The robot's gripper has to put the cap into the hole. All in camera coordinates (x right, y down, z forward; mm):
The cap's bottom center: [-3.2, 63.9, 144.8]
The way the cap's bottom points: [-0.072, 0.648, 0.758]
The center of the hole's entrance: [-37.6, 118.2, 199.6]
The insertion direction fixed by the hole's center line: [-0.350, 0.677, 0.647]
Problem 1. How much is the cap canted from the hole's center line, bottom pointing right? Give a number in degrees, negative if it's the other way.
+16
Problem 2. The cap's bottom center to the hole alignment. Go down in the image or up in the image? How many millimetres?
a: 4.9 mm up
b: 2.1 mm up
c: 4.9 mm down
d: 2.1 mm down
b
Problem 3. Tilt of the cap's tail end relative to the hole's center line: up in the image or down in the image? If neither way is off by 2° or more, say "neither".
down
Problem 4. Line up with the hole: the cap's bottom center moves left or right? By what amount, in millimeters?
left, 5.3 mm
